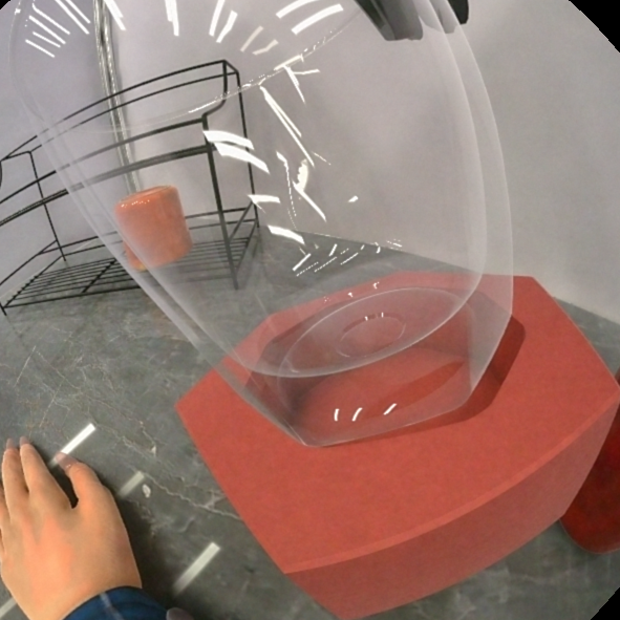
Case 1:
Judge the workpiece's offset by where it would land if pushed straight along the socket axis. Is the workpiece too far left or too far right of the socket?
left
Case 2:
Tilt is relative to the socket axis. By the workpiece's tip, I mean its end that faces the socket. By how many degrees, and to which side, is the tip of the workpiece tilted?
7° to the right
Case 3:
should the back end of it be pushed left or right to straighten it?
right
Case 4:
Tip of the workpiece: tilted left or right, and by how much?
Right by 7°
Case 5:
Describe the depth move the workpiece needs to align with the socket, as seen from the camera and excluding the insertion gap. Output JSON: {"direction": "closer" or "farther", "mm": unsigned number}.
{"direction": "farther", "mm": 10.2}
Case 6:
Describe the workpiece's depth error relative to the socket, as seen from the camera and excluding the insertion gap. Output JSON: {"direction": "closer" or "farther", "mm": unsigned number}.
{"direction": "closer", "mm": 10.2}
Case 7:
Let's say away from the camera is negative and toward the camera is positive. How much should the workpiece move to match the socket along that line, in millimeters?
-10.2 mm
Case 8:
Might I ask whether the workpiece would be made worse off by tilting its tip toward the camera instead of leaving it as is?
No
